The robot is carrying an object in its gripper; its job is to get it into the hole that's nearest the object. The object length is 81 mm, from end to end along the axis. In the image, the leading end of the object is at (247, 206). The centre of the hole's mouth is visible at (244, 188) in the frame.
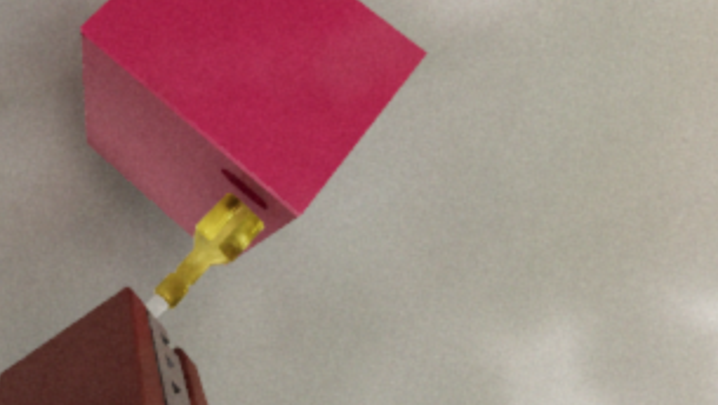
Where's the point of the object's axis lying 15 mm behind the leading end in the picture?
(182, 284)
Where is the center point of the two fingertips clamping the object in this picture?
(99, 375)
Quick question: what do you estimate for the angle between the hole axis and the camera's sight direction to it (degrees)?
73.4°
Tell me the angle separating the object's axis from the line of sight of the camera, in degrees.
65.0°
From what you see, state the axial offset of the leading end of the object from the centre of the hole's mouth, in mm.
1.7 mm
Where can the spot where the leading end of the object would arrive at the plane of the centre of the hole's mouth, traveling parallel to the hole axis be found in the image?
(255, 198)
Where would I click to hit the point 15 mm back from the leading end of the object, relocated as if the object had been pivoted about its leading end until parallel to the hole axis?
(180, 289)
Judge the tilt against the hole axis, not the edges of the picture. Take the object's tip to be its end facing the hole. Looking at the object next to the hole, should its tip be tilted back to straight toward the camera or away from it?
Its tip should be tilted back toward the camera.
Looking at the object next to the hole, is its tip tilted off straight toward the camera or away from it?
Its tip is tilted off away from the camera.
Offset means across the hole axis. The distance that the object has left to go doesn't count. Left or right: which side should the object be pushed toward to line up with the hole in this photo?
left
